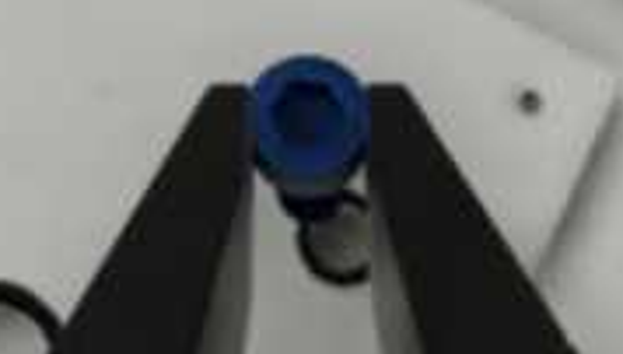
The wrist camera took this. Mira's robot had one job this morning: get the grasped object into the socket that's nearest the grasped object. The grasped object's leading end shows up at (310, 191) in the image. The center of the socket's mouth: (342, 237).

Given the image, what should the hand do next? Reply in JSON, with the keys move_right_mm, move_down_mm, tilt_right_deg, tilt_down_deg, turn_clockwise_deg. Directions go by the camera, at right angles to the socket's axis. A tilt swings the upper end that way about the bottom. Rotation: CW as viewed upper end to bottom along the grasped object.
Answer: {"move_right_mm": 4.2, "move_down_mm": 3.2, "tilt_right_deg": 1, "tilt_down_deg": 8, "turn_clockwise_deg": 0}
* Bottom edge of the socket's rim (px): (343, 272)
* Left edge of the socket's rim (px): (309, 237)
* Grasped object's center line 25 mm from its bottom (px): (307, 122)
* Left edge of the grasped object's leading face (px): (276, 192)
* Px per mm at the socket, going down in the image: 7.7

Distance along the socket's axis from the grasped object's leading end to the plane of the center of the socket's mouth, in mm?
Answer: Unclear when looking along the axis: roughly 14 to 31 mm. A look from the side would help.
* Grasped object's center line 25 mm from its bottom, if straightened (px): (310, 156)
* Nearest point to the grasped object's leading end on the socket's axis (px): (346, 219)
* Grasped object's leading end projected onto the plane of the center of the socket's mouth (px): (310, 212)
